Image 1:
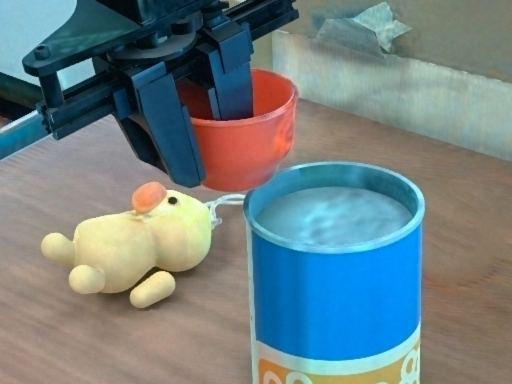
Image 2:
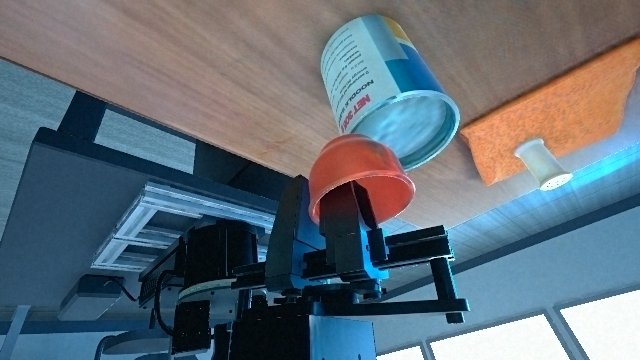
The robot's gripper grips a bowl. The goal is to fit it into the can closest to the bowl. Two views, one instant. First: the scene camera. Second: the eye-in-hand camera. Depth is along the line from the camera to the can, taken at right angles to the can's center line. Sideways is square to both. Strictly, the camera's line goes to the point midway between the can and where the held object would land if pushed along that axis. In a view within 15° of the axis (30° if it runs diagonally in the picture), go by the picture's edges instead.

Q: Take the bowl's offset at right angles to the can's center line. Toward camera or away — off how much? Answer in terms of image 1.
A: 5 mm away from the camera.

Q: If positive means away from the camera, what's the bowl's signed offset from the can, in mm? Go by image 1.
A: +5 mm

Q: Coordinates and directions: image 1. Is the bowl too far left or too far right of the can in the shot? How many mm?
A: Left, 34 mm

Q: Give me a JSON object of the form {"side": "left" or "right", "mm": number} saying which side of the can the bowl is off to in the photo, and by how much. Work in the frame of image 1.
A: {"side": "left", "mm": 34}
